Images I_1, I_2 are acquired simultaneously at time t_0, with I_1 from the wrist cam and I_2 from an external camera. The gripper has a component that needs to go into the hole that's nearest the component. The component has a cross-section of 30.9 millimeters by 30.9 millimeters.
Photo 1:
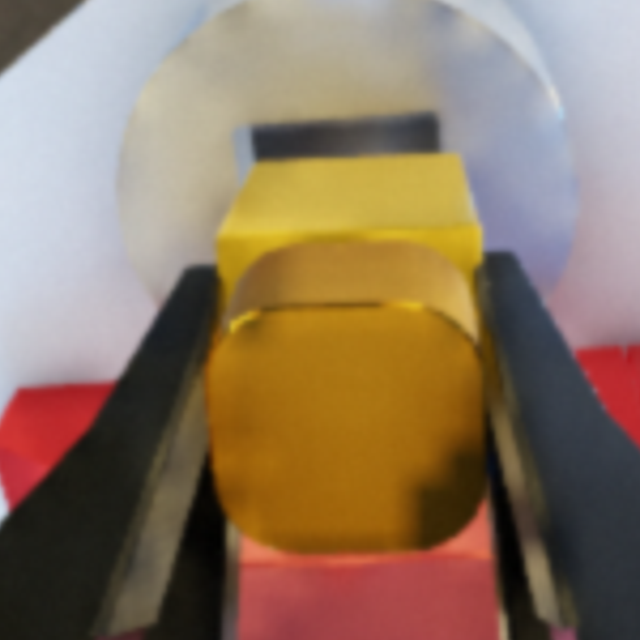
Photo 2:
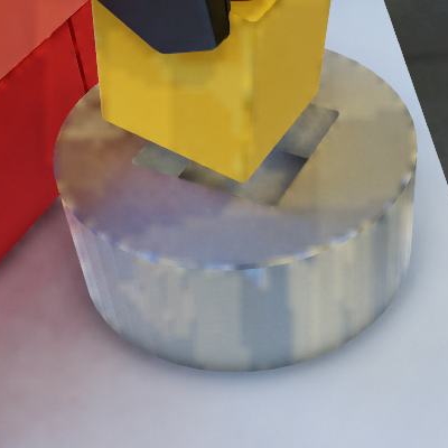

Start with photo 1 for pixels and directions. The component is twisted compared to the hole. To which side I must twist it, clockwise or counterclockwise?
Counterclockwise

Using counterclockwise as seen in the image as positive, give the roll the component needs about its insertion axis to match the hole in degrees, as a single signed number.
2.3

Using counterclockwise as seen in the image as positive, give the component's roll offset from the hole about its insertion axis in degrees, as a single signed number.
-2.3

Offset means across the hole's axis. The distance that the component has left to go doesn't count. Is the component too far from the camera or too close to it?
Too far from the camera, by 2.5 mm.

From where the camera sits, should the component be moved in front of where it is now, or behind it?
in front

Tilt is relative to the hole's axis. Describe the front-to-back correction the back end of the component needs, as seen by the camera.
Leaning away from the camera

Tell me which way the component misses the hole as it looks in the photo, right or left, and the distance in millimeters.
Right, 3.3 millimeters

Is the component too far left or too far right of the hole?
right

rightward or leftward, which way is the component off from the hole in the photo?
rightward
